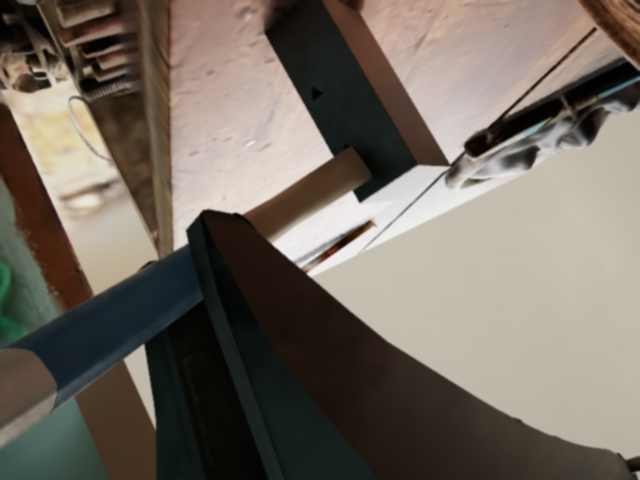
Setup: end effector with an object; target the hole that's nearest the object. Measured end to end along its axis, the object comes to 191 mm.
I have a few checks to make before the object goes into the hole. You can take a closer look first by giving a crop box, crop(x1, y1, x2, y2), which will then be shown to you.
crop(280, 110, 410, 240)
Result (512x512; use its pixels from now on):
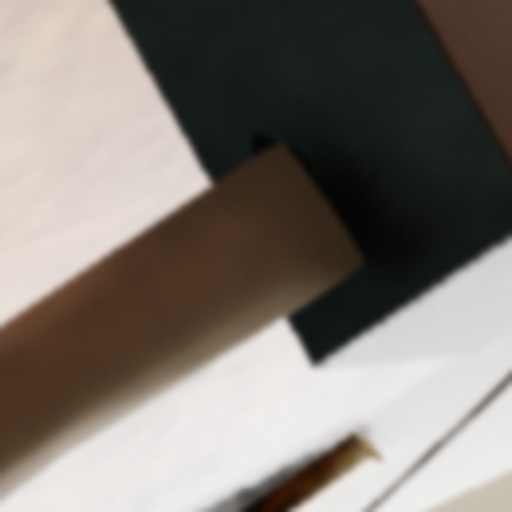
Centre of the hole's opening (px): (289, 196)
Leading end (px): (323, 202)
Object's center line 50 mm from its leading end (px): (127, 330)
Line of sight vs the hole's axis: 25.4°
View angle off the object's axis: 19.0°
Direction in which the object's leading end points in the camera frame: [0.34, -0.30, 0.89]
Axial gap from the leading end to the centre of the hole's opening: 1.8 mm
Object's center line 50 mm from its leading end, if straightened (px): (28, 187)
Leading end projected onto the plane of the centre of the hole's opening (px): (331, 202)
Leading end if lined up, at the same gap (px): (280, 196)
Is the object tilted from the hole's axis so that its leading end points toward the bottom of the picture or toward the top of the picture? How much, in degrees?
Up, 11.0°
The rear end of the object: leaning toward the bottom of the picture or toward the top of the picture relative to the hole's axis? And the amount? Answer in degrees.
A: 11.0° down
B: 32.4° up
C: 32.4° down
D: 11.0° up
A
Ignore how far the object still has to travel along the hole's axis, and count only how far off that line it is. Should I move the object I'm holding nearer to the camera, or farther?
I should move it farther.
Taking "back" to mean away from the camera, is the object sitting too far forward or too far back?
too far forward
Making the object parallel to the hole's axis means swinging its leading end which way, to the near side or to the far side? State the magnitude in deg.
Near side, 9.0°
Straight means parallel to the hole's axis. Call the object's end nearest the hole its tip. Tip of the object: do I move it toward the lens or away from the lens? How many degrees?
Toward the lens, 9.0°
